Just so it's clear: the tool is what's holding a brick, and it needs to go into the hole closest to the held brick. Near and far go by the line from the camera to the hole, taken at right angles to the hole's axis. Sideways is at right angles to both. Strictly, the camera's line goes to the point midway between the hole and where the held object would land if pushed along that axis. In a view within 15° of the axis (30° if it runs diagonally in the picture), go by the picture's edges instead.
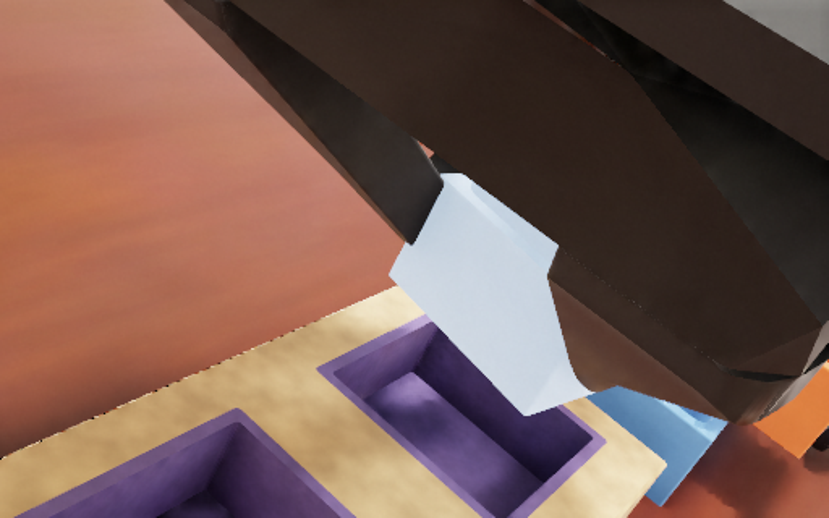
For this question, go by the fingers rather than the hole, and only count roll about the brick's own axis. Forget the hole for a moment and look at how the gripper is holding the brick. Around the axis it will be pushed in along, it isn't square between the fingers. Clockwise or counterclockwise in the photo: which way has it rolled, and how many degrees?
clockwise, 11 degrees
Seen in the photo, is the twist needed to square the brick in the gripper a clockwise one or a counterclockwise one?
It's a counterclockwise twist.
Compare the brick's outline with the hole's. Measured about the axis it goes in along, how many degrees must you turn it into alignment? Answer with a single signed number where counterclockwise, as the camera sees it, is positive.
+12 degrees
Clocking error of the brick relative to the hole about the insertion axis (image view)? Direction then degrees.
CW 12 deg
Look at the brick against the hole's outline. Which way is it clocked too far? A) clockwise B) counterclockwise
A
